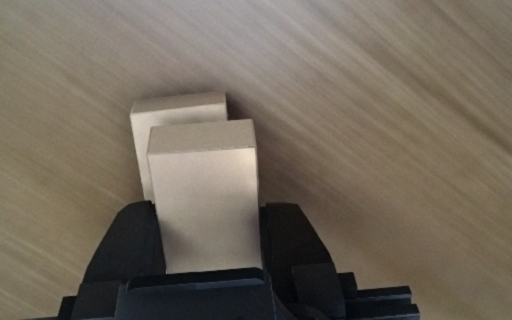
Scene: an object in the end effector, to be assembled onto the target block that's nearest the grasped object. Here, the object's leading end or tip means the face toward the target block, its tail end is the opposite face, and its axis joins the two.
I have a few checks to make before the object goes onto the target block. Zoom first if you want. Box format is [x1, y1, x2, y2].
[60, 10, 370, 320]
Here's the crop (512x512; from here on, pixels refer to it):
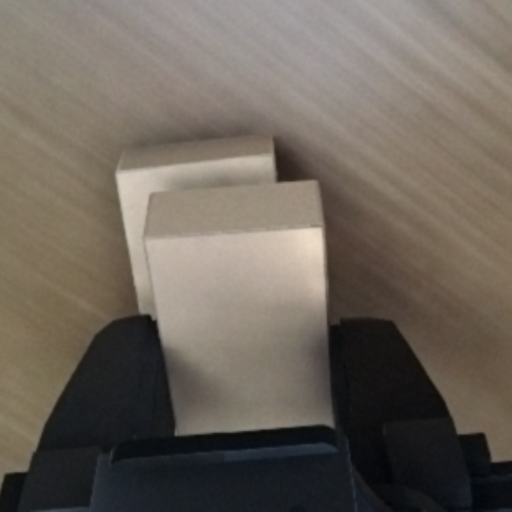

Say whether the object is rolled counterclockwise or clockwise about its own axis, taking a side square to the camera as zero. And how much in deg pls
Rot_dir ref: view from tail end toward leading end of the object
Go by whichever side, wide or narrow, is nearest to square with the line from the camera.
5° counterclockwise

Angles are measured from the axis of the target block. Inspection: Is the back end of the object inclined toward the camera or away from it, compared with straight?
The back end is inclined 10° away from the camera.
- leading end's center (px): (249, 321)
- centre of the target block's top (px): (215, 306)
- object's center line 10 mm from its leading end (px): (249, 354)
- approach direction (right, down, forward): [-0.08, -0.39, 0.92]
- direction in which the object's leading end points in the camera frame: [-0.07, -0.55, 0.83]
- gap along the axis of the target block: 6.5 mm
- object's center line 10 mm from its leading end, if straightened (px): (249, 346)
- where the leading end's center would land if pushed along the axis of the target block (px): (248, 306)
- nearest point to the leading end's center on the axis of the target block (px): (214, 321)
